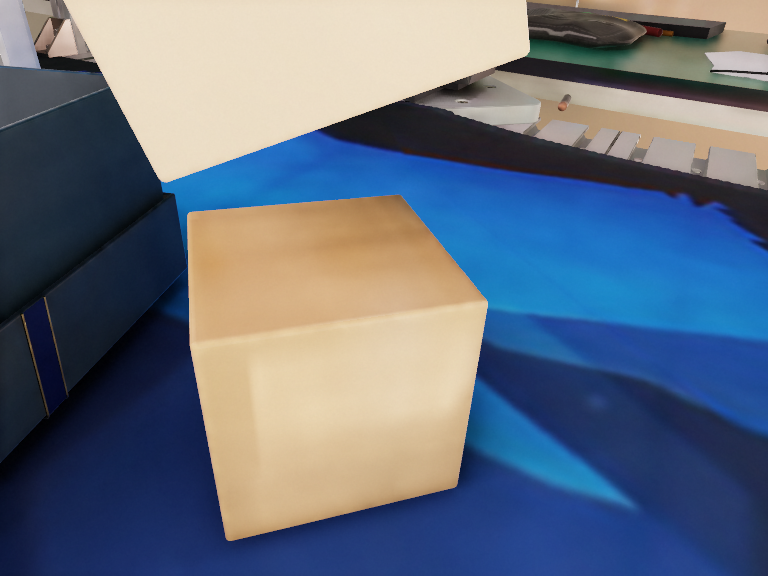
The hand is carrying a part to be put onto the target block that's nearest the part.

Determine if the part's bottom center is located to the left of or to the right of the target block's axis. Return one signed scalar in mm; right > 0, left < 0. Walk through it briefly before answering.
Bottom at (315, 75), target block at (320, 250)
Gap along the axis ≈ 40.2 mm
Pushed straight on, it lands at (320, 258)
Its miss has a component of 0.8 px left
Scale that way ≈ 4.31 px/mm
Offset = 0.8 / 4.31 = 0.2 mm
Answer: -0.2

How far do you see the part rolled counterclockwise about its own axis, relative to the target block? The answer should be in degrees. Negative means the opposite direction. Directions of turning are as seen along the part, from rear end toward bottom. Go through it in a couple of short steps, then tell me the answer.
Across its bottom, its midline runs from (166, 126) to (456, 27)
Matched to the target block, that would run from (166, 126) to (456, 27)
So it's rolled about 0°
Answer: 0

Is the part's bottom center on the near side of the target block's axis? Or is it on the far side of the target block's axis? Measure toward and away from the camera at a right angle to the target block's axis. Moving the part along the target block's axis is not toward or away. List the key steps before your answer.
Bottom at (315, 75), target block at (320, 250)
Gap along the axis ≈ 40.2 mm
Pushed straight on, it lands at (320, 258)
Its miss has a component of 7.5 px to the near side
Scale that way ≈ 2.08 px/mm
Offset = 7.5 / 2.08 = 3.6 mm
Answer: near side

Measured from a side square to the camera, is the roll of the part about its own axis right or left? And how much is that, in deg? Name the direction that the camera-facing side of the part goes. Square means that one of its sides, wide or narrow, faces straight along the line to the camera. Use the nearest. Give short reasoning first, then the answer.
Across its bottom, its midline runs from (166, 126) to (456, 27)
Square to the camera, that would run from (168, 120) to (462, 30)
So it's rolled about 7° right
Answer: 7° right

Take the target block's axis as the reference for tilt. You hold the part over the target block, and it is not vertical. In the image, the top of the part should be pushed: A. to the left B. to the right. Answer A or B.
B

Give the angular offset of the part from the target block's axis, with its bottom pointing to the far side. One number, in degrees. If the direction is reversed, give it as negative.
3

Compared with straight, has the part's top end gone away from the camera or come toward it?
Toward
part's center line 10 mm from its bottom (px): (298, 20)
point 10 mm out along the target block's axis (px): (319, 211)
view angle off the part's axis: 76°
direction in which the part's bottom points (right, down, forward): [0.24, 0.77, 0.59]
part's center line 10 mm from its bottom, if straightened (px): (314, 18)
